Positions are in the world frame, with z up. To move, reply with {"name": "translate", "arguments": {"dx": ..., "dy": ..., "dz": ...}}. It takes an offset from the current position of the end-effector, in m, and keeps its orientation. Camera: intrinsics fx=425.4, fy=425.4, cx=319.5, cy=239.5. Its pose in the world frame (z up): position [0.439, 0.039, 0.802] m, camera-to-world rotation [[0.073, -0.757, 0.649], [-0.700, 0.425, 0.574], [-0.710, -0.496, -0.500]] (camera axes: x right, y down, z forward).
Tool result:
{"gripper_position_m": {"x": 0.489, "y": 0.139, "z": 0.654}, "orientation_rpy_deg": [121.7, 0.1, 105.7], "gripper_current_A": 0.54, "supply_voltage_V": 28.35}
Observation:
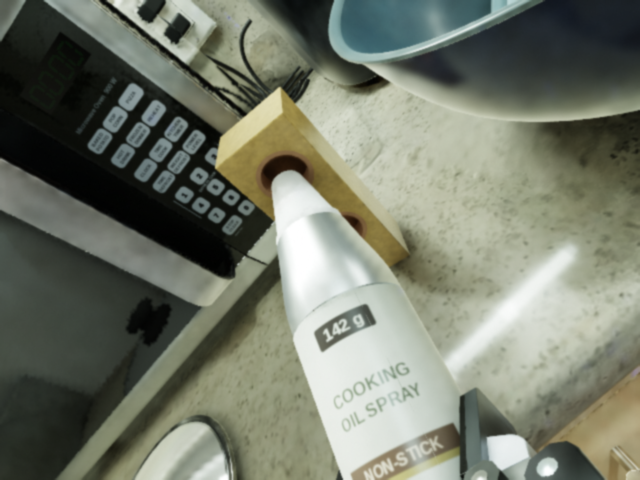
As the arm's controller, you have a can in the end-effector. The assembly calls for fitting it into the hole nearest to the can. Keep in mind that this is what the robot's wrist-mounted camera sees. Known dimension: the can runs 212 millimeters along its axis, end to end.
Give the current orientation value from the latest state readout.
[121.7, 0.1, 105.7]
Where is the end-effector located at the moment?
{"x": 0.489, "y": 0.139, "z": 0.654}
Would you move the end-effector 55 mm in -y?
{"name": "translate", "arguments": {"dx": 0.000, "dy": -0.055, "dz": 0.000}}
